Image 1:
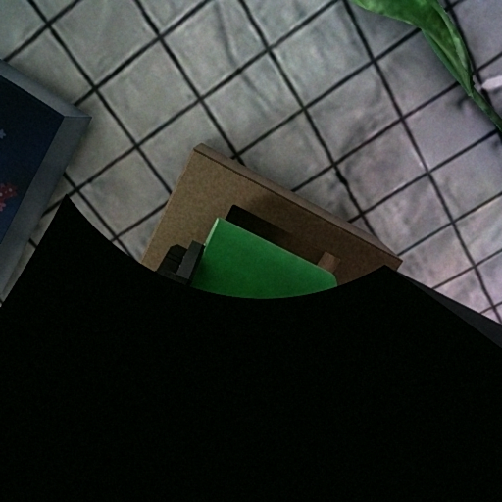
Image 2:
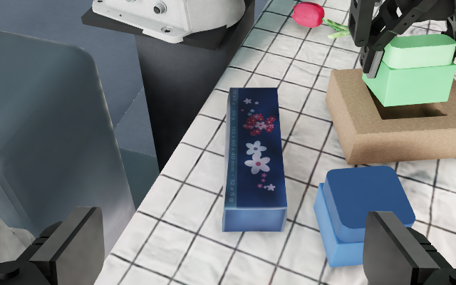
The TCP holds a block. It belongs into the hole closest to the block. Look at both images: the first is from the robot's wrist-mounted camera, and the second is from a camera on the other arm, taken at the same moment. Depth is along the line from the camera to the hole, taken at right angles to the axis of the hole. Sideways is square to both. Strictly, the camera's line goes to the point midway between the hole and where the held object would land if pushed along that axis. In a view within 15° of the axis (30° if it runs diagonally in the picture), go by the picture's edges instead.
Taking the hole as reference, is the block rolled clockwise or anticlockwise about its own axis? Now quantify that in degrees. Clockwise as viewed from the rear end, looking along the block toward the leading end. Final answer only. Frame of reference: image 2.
Anticlockwise, 1°
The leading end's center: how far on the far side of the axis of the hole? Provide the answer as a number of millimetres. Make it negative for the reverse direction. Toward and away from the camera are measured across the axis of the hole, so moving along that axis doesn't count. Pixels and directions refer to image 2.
-8
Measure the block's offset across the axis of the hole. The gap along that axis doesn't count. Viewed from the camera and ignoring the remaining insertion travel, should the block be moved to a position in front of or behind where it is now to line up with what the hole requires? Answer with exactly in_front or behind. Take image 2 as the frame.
behind
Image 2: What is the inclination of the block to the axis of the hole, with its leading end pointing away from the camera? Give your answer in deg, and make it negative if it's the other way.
-11
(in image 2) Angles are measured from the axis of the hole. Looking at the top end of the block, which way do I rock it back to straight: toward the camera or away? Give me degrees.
Toward the camera, 11°
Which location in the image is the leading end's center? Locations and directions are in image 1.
x=245, y=295
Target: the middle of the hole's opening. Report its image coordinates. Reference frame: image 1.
x=258, y=283
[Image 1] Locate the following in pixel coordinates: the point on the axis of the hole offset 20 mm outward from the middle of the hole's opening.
x=260, y=299
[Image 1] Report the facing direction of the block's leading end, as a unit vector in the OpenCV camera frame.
[-0.12, -0.11, 0.99]
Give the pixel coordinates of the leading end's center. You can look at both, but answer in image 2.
x=402, y=89
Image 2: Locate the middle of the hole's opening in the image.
x=403, y=95
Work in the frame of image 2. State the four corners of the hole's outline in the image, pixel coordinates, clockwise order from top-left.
x=362, y=76, x=422, y=73, x=448, y=115, x=381, y=119
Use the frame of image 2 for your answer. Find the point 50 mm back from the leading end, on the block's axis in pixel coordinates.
x=411, y=41
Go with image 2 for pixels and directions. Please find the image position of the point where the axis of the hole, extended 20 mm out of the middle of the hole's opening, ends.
x=408, y=80
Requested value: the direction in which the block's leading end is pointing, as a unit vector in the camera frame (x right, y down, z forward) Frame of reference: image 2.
[0.04, 0.83, 0.55]
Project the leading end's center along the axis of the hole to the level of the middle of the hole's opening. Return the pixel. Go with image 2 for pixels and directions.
x=398, y=98
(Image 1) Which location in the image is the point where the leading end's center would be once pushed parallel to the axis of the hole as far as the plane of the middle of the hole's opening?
x=244, y=285
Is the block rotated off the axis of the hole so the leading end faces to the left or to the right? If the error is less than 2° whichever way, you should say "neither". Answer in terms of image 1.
Left
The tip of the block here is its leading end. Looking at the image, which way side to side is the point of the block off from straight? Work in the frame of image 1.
Left
